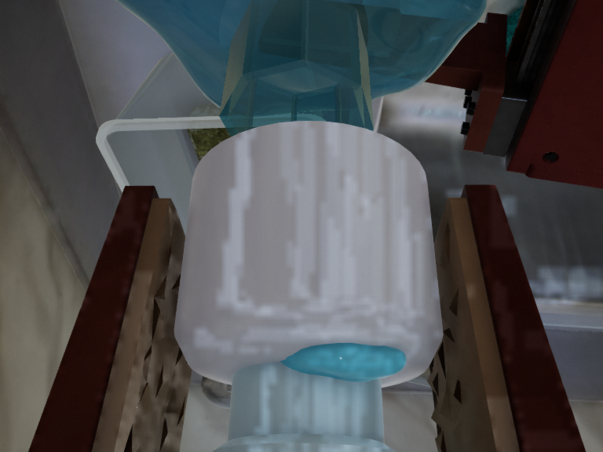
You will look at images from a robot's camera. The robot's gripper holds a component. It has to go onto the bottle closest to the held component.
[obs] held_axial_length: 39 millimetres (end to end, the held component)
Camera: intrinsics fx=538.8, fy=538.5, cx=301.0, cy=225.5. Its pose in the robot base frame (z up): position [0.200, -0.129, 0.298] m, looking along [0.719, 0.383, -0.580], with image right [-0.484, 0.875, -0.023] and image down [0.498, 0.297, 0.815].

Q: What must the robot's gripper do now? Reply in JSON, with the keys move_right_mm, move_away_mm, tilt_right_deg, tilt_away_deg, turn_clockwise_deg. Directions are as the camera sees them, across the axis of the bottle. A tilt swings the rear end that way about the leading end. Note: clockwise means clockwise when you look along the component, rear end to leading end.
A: {"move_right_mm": -2.2, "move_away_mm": 6.6, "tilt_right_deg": -1, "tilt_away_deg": -7, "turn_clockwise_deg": 0}
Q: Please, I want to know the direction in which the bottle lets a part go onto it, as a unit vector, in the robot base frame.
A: [0.00, 0.00, -1.00]
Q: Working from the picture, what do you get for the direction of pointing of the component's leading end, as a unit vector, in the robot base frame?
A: [-0.10, -0.06, -0.99]
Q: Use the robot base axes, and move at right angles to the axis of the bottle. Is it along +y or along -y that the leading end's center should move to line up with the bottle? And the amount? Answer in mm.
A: 1.2 mm +y
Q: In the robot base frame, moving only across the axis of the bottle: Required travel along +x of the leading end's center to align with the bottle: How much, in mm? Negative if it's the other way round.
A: 6.8
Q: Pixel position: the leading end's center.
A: (309, 196)
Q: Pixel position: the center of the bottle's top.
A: (296, 122)
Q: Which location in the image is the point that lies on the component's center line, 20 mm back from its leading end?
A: (308, 342)
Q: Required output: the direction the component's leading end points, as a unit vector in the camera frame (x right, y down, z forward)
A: [0.01, -0.88, 0.48]
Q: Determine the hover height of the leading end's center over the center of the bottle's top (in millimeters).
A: 20.8
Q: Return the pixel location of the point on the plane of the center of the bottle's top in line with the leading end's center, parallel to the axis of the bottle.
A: (311, 92)
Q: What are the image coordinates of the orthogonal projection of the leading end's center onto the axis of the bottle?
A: (292, 224)
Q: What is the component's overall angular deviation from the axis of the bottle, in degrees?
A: 7
